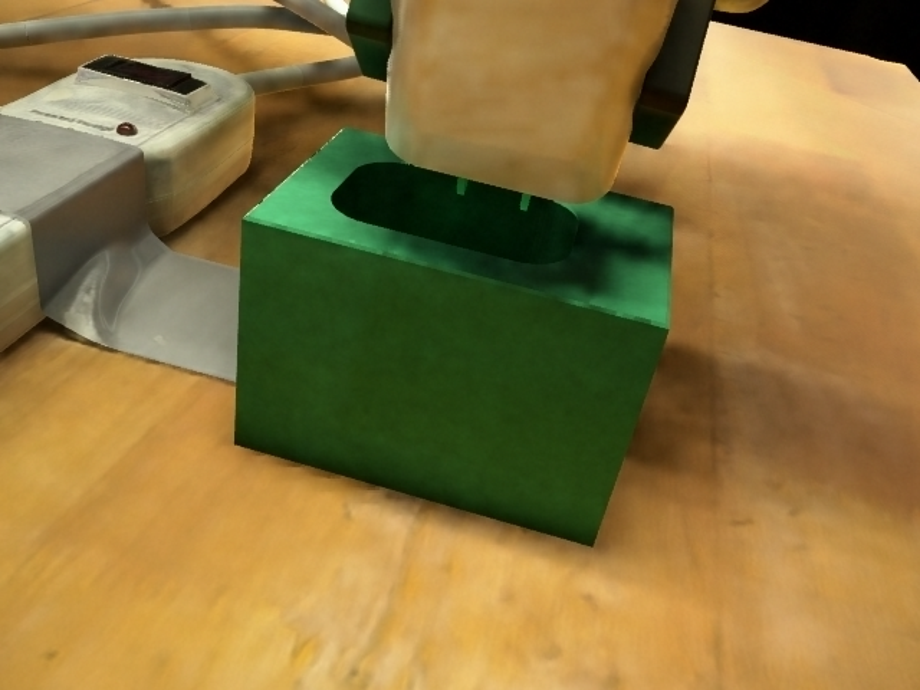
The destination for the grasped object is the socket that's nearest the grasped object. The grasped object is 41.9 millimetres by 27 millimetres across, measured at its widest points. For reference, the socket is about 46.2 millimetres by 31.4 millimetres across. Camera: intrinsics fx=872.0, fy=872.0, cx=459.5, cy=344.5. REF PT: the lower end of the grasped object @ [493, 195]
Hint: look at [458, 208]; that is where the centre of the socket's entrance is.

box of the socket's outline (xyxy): [330, 162, 577, 263]
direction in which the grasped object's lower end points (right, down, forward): [-0.10, 0.55, 0.83]
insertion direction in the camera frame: [-0.17, 0.83, 0.54]
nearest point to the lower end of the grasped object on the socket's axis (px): [459, 200]
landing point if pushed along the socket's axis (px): [492, 203]
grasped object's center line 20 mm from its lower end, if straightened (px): [513, 95]

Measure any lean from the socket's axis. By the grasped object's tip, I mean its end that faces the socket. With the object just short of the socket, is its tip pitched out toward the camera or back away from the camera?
Back away from the camera

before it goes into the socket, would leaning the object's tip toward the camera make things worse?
no

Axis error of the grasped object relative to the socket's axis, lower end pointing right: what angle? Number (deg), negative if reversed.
+1

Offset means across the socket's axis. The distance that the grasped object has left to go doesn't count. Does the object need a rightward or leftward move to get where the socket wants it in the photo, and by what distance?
Leftward, 6.3 mm

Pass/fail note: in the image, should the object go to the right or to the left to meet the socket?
To the left

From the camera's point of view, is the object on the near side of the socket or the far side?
The far side.

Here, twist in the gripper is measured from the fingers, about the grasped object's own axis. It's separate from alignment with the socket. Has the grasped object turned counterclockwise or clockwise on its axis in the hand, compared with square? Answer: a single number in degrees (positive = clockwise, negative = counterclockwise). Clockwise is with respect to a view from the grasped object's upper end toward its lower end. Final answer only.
-1

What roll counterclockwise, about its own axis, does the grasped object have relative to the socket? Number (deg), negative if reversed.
+2

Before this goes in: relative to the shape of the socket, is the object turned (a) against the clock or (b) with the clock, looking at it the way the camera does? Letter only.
a

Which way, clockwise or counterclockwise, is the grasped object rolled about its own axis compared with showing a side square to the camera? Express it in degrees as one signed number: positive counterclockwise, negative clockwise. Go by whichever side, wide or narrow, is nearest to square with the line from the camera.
-4
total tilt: 24 deg
